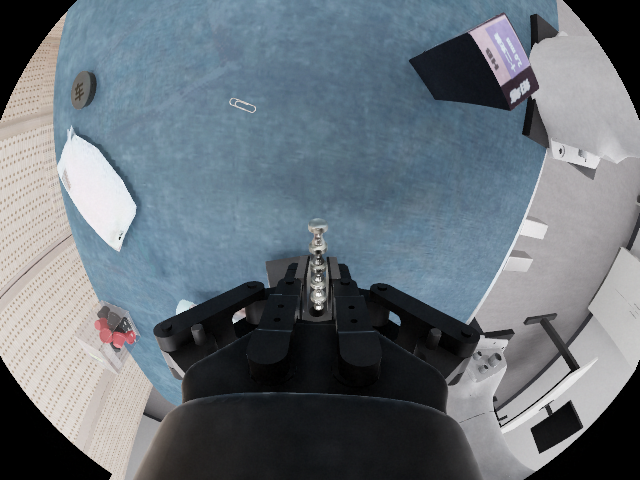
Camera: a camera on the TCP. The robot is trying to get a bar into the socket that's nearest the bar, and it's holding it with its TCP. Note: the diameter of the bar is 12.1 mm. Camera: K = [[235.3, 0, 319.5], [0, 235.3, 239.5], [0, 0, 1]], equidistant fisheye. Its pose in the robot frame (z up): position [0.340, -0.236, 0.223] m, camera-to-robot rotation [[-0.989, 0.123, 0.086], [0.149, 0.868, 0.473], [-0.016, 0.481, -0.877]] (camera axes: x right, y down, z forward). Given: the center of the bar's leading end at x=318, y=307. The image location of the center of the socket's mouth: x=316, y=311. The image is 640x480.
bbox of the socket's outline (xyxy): [308, 305, 324, 317]
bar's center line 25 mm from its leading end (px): x=318, y=286
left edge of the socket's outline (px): x=308, y=311
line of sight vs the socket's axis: 44 deg
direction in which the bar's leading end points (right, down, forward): [0.00, 0.82, 0.57]
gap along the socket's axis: 2.7 mm
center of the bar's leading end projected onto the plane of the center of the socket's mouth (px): x=318, y=309
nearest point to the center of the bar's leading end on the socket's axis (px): x=316, y=308
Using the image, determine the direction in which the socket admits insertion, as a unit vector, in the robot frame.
[0.14, 0.99, 0.00]
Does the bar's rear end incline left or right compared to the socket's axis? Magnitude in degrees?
0 deg
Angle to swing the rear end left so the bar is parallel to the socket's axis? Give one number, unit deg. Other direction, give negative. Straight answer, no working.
0
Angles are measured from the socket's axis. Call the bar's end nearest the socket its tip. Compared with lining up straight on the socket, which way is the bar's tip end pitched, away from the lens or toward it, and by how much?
Away from the lens, 6°
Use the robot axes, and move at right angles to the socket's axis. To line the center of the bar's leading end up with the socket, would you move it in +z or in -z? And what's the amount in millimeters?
1.7 mm +z
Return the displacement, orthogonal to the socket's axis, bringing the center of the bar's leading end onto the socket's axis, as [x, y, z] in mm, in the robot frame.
[1.6, -0.2, 1.7]
